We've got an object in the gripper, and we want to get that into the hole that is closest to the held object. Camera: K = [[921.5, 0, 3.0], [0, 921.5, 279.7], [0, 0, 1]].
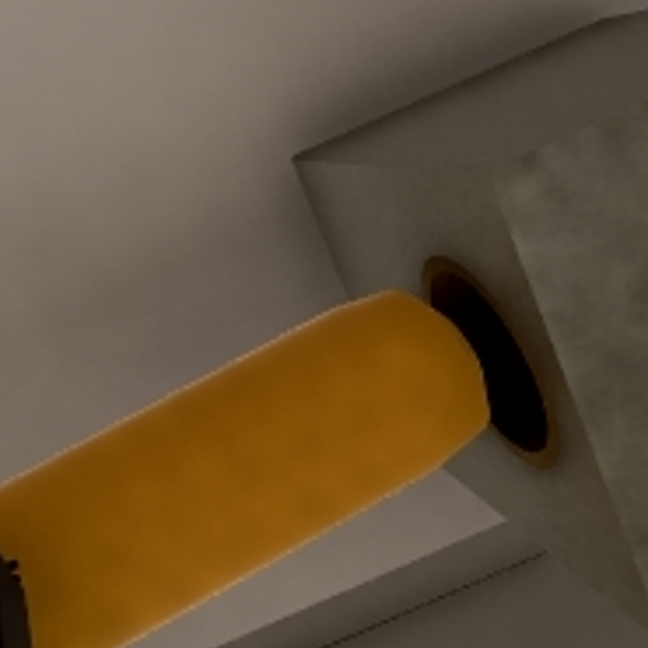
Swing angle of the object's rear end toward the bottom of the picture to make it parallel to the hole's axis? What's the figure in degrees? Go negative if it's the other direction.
-6

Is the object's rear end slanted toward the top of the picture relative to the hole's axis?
No

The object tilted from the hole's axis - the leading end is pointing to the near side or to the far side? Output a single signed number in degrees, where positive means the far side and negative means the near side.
6

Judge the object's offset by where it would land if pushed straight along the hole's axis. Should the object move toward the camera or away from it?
away

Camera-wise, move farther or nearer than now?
Farther
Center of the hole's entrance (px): (484,360)
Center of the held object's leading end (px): (447,350)
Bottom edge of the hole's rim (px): (535,453)
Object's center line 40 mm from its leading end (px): (94,544)
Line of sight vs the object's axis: 67°
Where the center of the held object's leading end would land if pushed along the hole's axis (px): (479,337)
